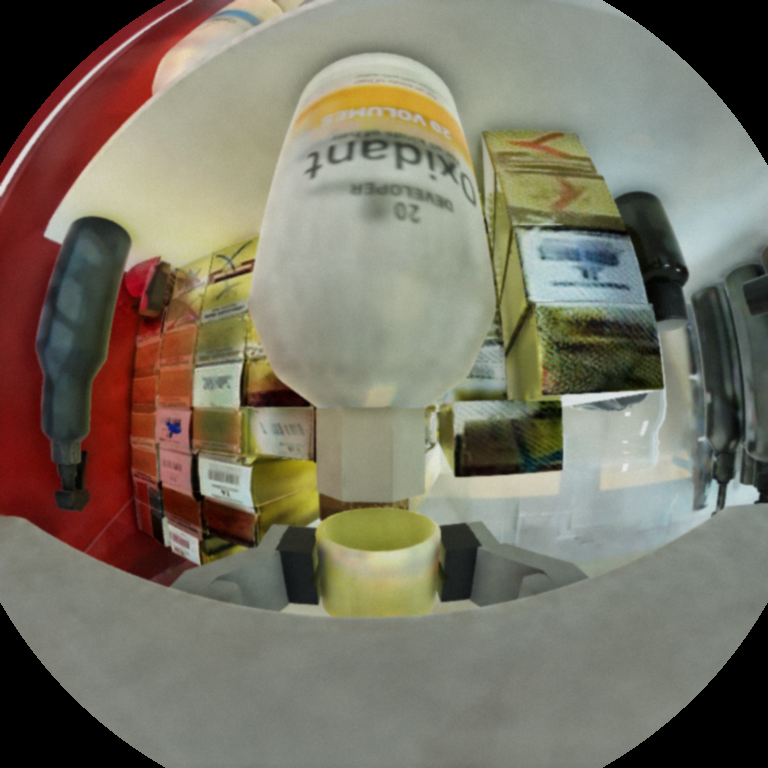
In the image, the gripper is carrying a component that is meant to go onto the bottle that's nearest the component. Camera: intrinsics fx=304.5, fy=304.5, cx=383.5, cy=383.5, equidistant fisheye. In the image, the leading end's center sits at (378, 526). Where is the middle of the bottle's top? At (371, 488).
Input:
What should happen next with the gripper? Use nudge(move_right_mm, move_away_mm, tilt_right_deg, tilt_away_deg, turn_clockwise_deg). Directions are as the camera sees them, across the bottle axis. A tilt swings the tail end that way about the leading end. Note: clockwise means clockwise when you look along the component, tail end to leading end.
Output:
nudge(-1.6, -1.8, 0, -3, 0)
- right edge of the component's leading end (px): (440, 524)
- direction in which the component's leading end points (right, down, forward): [0.00, -1.00, 0.07]
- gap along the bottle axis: 11 mm
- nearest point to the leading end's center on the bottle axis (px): (372, 528)
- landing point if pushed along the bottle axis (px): (377, 487)
